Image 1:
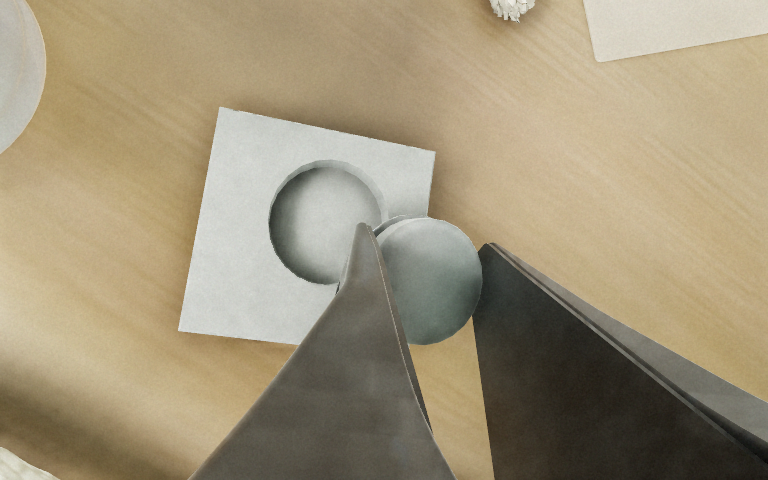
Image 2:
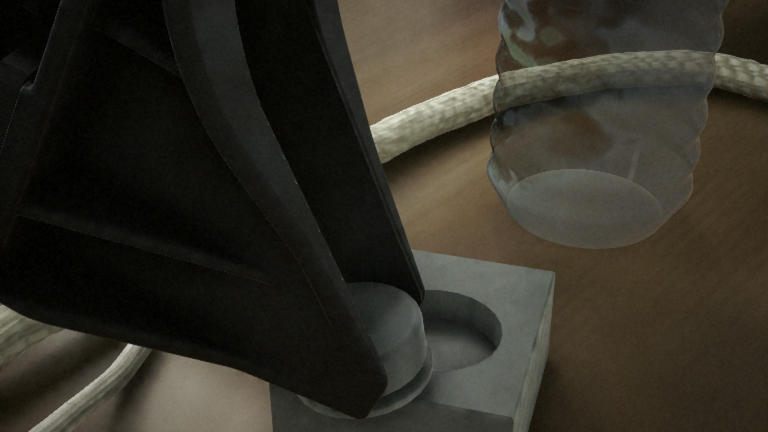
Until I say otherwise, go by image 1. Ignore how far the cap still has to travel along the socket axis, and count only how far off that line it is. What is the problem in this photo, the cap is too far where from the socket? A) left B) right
B
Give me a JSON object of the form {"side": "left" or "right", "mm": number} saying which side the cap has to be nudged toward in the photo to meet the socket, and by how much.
{"side": "left", "mm": 20.0}
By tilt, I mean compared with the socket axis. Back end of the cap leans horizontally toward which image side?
Right
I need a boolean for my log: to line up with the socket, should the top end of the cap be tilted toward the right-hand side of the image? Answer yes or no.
no
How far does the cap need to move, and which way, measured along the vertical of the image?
13.5 mm toward the top
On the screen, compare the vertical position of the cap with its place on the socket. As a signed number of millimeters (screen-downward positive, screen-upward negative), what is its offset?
+13.5 mm
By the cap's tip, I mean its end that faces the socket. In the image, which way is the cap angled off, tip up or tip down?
Tip up
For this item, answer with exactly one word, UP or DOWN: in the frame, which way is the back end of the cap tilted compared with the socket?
DOWN
